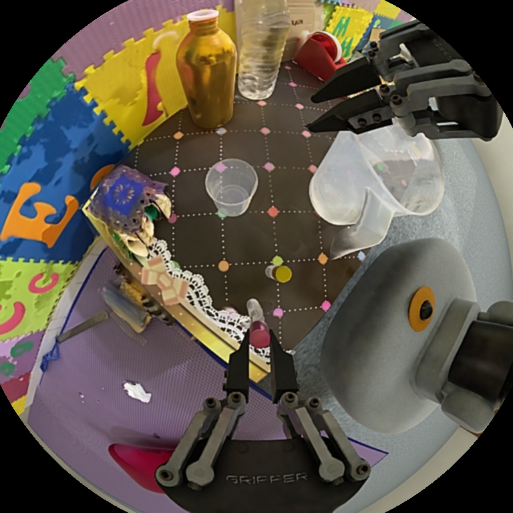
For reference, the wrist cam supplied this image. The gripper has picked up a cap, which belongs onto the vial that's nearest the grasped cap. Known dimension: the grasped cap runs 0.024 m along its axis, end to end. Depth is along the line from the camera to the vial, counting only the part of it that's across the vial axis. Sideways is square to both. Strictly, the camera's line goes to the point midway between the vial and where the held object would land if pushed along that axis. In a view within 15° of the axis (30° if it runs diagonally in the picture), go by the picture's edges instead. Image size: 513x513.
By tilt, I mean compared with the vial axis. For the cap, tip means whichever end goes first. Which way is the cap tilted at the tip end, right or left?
Right
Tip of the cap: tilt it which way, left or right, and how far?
3.9° to the left
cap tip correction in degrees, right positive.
-3.9
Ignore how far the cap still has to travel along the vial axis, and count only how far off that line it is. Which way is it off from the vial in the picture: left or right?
Left
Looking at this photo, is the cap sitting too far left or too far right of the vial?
It's sitting too far left.
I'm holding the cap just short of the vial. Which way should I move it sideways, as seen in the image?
Right.
